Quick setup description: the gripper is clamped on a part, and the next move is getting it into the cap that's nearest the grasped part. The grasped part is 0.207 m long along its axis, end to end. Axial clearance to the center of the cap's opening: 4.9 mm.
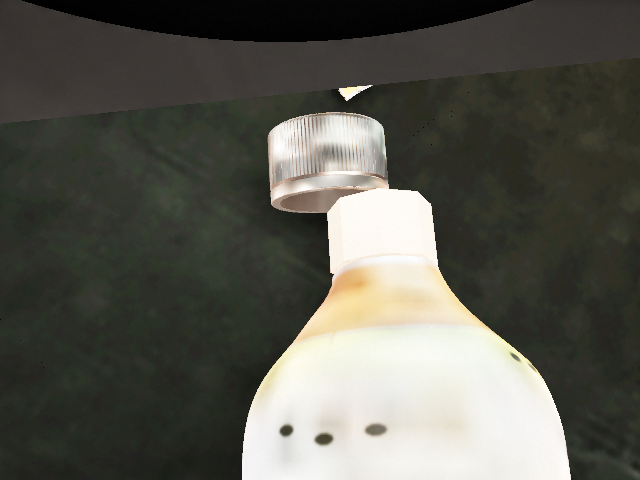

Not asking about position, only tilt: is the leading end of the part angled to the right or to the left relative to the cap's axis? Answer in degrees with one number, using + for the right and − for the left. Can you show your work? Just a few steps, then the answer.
Leading end at (378, 208)
50 mm back along its center line: (396, 420)
If it were straight, that would be at (395, 418)
The difference has a component of 0.9 px to the left
At about 4.44 px/mm, that's 0.9 / 4.44 = 0.2 mm
Its back end leans asin(0.2 / 50) = 0° that way
So: 0
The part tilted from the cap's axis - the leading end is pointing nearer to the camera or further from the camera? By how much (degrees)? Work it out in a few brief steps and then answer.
If it were straight, the part would be seen about 80° from end-on
It's seen about 69° from end-on
Its back end leans 80 - 69 = 11° nearer to the camera, so its leading end points further from the camera
So: further, 11°
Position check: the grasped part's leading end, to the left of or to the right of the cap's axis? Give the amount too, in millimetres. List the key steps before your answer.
Leading end at (378, 208), cap at (330, 200)
Gap along the axis ≈ 4.9 mm
Pushed straight in, it lands at (377, 188)
Its miss has a component of 47.6 px to the right
Scale that way ≈ 3.96 px/mm
Offset = 47.6 / 3.96 = 12.0 mm
So: right, 12.0 mm
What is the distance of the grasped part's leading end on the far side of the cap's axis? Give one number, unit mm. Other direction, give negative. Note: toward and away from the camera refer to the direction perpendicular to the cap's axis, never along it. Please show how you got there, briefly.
Leading end at (378, 208), cap at (330, 200)
Gap along the axis ≈ 4.9 mm
Pushed straight in, it lands at (377, 188)
Its miss has a component of 8.1 px nearer to the camera
Scale that way ≈ 0.81 px/mm
Offset = 8.1 / 0.81 = 10.0 mm
So: -10.0
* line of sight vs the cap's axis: 79°
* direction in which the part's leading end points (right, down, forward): [-0.05, -0.95, 0.31]
